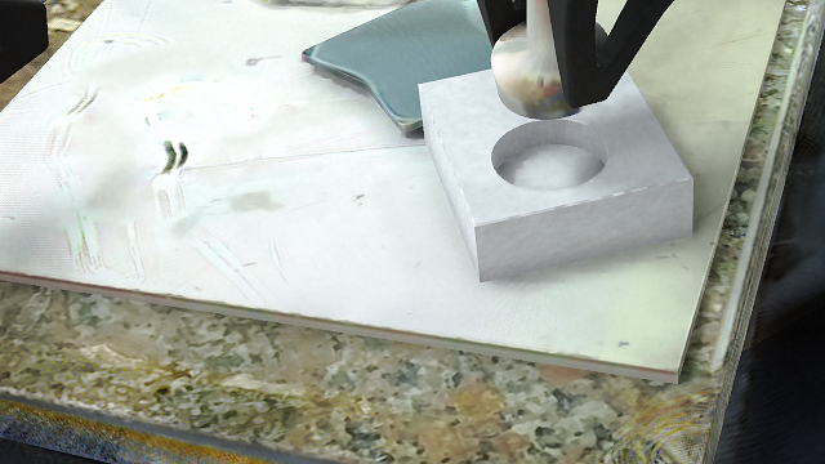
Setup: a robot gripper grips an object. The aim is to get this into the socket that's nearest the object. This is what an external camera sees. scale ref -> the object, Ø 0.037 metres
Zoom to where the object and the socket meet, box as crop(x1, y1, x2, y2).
crop(410, 0, 700, 290)
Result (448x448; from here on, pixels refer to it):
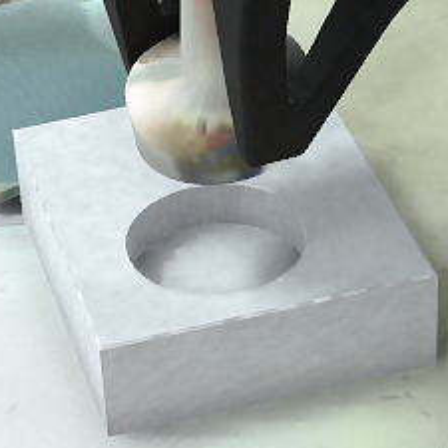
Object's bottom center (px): x=225, y=126
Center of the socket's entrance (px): x=215, y=238
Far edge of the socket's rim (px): x=213, y=184
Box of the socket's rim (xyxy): [125, 184, 307, 295]
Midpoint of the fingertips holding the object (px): x=213, y=116
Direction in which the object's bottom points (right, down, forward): [0.22, 0.68, 0.70]
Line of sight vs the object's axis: 50 deg
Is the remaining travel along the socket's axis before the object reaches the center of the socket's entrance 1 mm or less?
No
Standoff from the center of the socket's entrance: 27 mm
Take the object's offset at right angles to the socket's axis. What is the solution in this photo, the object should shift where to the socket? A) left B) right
A
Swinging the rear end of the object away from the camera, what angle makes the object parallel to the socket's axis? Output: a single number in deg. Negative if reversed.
6
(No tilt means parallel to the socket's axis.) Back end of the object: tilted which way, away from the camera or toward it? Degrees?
Toward the camera, 6°
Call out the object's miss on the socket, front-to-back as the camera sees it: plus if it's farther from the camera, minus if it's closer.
+2 mm
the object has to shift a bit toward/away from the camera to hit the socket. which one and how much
toward, 2 mm
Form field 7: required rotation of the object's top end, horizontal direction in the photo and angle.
Right, 6°
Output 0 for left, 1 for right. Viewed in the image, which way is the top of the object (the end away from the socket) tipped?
0
